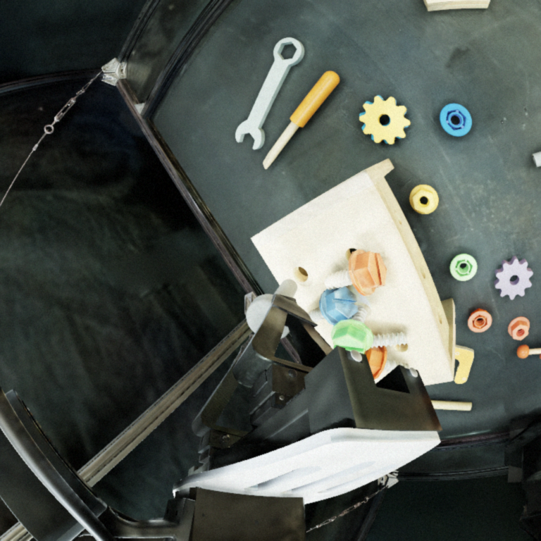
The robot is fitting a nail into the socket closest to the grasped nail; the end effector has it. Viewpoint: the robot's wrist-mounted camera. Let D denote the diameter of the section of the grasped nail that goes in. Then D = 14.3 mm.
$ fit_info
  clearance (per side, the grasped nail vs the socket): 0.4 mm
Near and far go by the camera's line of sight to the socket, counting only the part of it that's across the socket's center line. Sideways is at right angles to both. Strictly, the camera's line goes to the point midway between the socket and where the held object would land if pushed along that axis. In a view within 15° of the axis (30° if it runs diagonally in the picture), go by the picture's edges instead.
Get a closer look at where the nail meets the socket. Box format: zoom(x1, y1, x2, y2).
zoom(240, 230, 340, 330)
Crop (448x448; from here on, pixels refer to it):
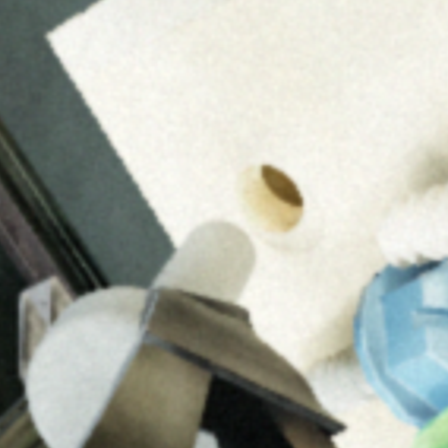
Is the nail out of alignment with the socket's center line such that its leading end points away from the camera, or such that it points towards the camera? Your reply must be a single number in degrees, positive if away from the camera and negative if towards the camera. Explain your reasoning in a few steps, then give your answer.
If it were straight, the nail would be seen about 43° from end-on
It's seen about 31° from end-on
Its tail end leans 43 - 31 = 12° towards the camera, so its leading end points away from the camera
Answer: 12
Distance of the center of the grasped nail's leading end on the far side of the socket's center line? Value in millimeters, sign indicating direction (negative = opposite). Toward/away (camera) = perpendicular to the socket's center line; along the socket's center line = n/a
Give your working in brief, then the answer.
Leading end at (221, 253), socket at (268, 199)
Gap along the axis ≈ 20.2 mm
Pushed straight in, it lands at (268, 203)
Its miss has a component of 3.4 px away from the camera
Scale that way ≈ 3.86 px/mm
Offset = 3.4 / 3.86 = 0.9 mm
Answer: 0.9
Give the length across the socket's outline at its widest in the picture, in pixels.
77 px
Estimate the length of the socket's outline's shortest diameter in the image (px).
59 px
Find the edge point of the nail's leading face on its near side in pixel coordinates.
(243, 228)
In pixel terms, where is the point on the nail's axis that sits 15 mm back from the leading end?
(198, 290)
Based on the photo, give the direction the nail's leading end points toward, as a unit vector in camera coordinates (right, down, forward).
[0.33, -0.38, 0.86]
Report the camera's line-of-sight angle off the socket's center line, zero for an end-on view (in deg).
39°
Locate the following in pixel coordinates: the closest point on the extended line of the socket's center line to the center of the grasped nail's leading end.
(221, 248)
